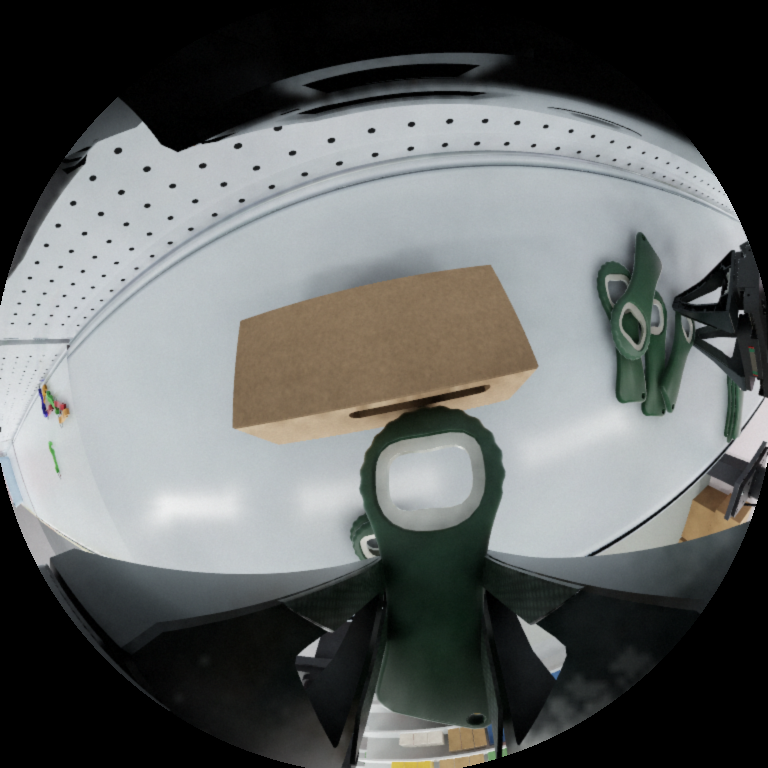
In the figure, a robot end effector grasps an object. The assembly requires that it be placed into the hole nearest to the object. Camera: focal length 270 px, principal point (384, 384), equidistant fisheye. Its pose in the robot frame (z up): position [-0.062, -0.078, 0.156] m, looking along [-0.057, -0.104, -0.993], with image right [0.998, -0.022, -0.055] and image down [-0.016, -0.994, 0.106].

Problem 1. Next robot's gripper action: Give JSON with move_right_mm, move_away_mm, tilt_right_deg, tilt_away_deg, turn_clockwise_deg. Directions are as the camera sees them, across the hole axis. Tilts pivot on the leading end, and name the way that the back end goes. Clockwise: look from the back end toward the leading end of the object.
{"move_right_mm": -0.1, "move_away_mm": -4.6, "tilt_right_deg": 5, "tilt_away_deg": 12, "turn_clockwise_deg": 15}

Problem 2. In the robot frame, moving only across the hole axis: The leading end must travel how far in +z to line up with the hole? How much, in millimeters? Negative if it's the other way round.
4.1

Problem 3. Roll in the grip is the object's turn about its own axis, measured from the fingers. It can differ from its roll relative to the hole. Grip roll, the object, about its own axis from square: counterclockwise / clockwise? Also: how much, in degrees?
Counterclockwise, 14 degrees

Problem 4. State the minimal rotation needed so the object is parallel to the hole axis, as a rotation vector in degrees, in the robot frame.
[11, 5, 5]

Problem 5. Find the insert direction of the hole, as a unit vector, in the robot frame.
[-0.17, 0.87, -0.46]
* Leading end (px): (422, 408)
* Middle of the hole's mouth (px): (421, 402)
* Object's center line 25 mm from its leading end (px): (429, 481)
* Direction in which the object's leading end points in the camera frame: [-0.03, -0.84, 0.55]

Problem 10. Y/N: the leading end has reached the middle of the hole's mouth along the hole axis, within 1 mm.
Yes
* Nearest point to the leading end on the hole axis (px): (421, 404)
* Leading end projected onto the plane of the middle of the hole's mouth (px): (422, 406)
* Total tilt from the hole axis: 13 degrees
